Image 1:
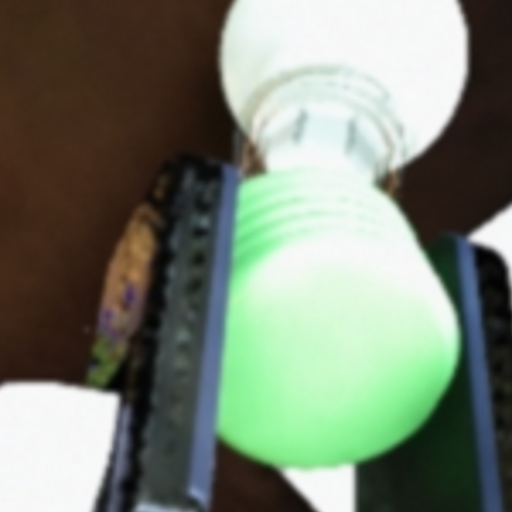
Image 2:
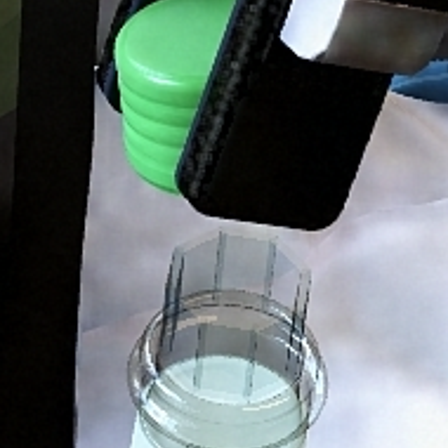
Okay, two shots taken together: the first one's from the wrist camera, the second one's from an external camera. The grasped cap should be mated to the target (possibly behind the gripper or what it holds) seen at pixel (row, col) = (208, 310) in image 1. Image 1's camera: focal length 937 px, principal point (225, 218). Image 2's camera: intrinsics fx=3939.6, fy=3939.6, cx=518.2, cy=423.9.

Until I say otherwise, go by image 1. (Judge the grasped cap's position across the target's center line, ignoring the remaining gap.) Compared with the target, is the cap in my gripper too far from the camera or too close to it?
It's too close to the camera.
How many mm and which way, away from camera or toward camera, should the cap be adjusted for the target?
5.2 mm away from the camera.
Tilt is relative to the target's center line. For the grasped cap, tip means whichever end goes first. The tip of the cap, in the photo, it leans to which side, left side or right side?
left
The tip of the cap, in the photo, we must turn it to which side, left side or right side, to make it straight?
right
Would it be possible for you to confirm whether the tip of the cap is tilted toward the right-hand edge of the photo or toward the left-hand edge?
It is tilted toward the left-hand edge.
